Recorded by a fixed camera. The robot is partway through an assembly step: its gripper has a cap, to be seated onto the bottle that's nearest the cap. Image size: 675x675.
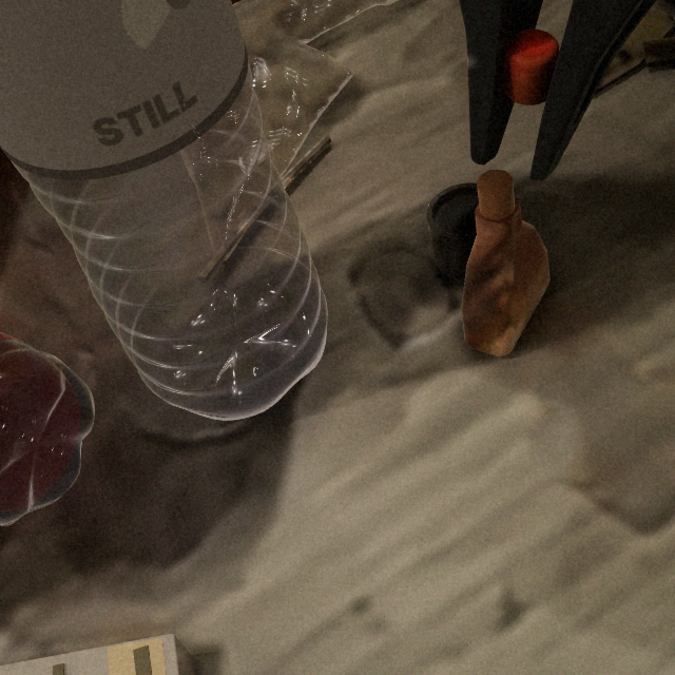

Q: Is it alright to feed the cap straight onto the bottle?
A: Not yet. Tilt the cap's back end 5° left and 8° away from the camera, pivoting on its leading end. Move the cap 10 mm left and 1 mm towards the camera. Then push it straight on.
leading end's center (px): [529, 88]
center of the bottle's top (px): [494, 181]
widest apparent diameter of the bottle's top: 36 px
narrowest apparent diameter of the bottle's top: 25 px
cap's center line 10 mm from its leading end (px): [531, 56]
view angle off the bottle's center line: 46°
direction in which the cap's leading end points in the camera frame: [0.11, 0.50, 0.86]
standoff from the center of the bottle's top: 28 mm
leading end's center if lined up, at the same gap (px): [485, 95]
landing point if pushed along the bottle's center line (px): [534, 175]
